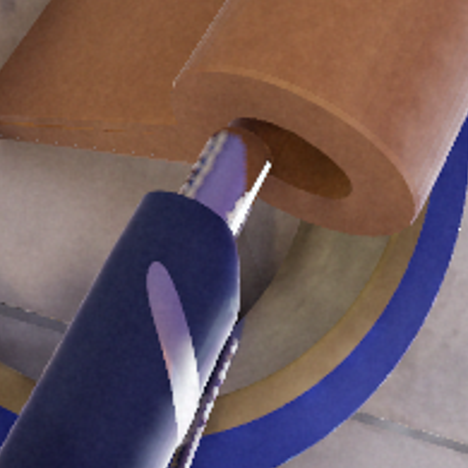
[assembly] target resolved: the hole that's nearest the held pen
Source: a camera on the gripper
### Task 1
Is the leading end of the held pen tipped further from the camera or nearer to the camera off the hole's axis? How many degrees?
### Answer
7.2° further
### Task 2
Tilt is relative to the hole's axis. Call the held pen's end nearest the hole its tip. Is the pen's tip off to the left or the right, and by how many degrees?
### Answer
The left, 2.5°
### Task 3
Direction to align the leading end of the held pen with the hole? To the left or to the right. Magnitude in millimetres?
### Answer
4 mm right
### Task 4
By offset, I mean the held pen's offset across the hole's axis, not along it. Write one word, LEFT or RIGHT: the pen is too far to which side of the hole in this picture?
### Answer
LEFT
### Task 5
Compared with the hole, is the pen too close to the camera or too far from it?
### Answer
Too close
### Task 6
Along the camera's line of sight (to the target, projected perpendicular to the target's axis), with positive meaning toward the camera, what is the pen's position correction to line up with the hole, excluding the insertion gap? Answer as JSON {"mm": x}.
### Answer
{"mm": -3}
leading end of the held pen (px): [246, 141]
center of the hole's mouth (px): [289, 159]
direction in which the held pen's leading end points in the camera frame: [0.39, -0.76, 0.52]
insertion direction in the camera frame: [0.46, -0.79, 0.41]
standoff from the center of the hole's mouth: 2 mm
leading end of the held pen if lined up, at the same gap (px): [280, 176]
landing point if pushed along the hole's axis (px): [256, 124]
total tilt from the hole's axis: 7.6°
